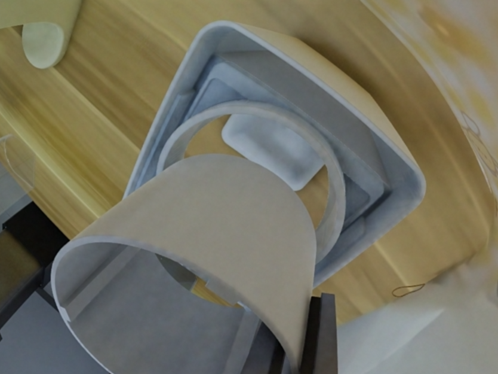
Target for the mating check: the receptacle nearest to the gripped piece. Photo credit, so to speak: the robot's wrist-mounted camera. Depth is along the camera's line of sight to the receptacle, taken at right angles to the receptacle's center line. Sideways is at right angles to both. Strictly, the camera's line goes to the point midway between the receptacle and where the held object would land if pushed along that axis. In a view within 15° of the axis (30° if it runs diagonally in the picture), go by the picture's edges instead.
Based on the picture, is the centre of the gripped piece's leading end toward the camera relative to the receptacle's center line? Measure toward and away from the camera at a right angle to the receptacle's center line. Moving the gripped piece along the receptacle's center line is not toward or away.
No
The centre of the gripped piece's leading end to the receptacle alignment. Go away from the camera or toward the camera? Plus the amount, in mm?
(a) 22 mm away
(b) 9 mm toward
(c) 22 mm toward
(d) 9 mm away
c
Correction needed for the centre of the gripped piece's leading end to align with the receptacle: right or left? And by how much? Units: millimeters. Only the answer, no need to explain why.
0 mm
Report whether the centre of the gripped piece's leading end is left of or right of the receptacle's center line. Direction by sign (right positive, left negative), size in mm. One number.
0
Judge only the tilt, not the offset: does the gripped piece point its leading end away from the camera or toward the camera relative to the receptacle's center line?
Away
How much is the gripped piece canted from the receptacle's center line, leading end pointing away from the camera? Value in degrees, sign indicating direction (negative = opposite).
5.2
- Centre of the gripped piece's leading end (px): [222, 243]
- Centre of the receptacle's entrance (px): [246, 203]
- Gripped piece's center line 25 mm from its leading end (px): [202, 278]
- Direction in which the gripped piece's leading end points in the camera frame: [0.27, -0.49, 0.82]
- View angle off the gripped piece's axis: 38.2°
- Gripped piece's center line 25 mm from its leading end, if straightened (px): [200, 282]
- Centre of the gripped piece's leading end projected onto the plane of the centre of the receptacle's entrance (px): [226, 237]
